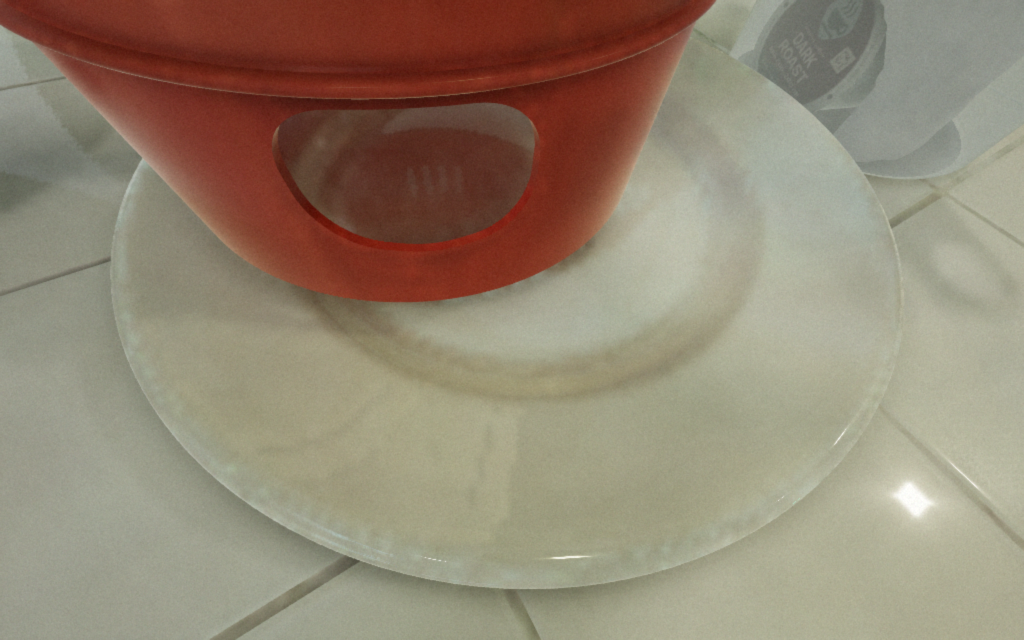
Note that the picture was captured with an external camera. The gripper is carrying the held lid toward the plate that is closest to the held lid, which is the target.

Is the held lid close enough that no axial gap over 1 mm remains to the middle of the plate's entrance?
no
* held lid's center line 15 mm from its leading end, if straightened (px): x=415, y=68
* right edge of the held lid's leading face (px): x=625, y=128
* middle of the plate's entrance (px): x=524, y=155
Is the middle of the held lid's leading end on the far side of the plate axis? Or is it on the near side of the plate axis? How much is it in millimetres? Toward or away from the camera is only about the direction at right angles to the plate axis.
5.4 mm to the far side
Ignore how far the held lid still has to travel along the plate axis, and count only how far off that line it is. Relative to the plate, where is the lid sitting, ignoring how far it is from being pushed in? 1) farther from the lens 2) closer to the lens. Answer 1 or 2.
1
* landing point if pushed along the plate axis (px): x=426, y=142
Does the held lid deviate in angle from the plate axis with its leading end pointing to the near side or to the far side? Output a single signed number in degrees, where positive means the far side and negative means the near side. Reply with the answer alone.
0
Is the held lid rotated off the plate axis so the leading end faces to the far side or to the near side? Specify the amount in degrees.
0°
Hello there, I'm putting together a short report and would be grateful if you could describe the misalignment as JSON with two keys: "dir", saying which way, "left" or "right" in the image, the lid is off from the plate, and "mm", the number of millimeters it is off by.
{"dir": "left", "mm": 28.8}
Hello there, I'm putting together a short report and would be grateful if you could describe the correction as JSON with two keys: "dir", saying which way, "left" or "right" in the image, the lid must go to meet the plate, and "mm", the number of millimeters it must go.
{"dir": "right", "mm": 28.8}
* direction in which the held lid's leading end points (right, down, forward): [-0.06, 0.49, 0.87]
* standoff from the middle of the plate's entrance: 5.3 mm
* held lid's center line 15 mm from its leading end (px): x=414, y=68
